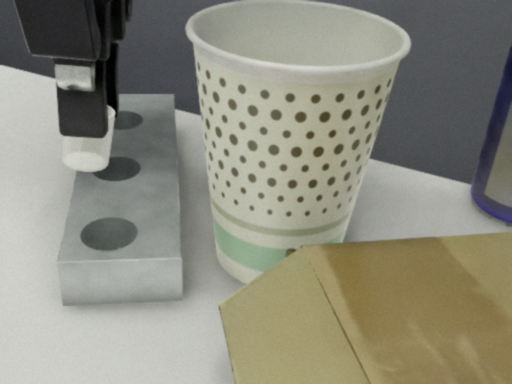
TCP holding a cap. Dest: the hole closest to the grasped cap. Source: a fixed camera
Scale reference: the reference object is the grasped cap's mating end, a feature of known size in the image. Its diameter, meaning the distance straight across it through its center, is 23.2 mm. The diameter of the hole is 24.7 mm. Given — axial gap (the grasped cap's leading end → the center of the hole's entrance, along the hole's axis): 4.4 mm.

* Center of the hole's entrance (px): [116, 168]
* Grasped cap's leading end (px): [85, 162]
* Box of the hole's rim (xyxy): [91, 156, 140, 181]
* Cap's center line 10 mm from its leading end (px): [87, 144]
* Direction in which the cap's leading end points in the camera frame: [-0.20, 0.88, 0.44]
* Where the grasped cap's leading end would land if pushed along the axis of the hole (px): [86, 170]
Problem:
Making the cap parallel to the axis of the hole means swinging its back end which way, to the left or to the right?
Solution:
Left
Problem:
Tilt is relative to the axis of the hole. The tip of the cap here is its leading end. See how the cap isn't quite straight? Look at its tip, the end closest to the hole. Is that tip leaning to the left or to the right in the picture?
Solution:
Left
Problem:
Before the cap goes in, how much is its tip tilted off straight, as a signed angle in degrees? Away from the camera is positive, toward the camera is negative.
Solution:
-3.8°
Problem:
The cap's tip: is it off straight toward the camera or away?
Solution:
Toward, by 3.8°.
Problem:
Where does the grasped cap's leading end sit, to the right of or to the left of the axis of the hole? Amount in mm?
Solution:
15.1 mm left
